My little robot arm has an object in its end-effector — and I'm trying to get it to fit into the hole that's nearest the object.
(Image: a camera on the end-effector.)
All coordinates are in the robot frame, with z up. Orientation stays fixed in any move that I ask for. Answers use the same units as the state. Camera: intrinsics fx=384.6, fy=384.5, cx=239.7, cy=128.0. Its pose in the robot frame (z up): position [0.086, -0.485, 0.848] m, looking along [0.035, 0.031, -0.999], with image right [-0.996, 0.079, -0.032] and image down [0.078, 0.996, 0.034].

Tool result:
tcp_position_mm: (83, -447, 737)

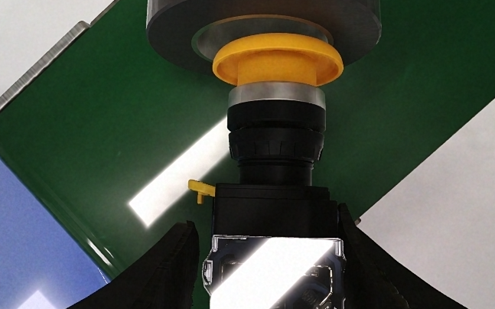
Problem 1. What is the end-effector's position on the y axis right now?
-447 mm
